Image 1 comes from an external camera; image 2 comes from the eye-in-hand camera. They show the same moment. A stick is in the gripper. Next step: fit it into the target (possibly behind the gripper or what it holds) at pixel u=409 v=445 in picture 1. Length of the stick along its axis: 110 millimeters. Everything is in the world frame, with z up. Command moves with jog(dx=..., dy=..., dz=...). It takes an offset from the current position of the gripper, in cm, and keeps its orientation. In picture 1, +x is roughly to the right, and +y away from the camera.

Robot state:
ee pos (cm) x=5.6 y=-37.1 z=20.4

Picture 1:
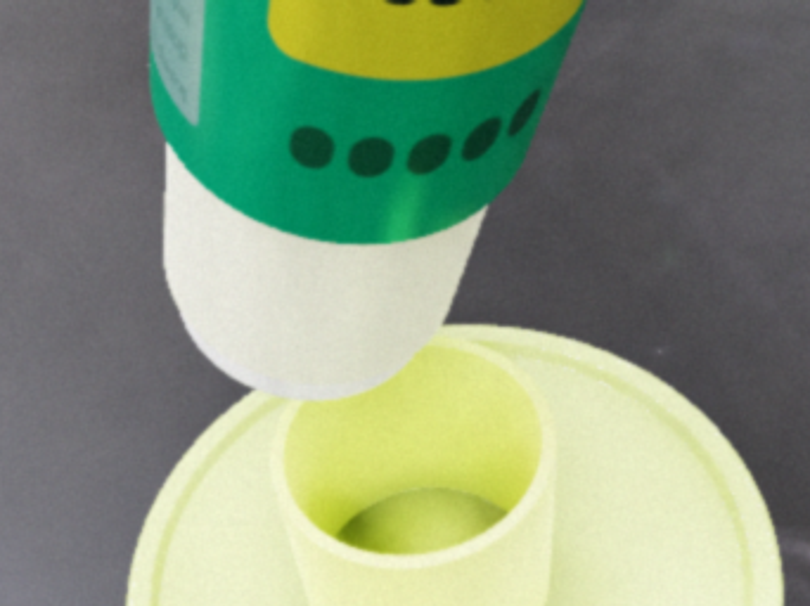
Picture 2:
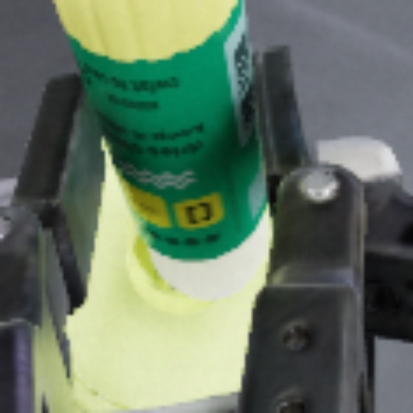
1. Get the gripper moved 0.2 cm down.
jog(dx=0.0, dy=0.0, dz=-0.2)
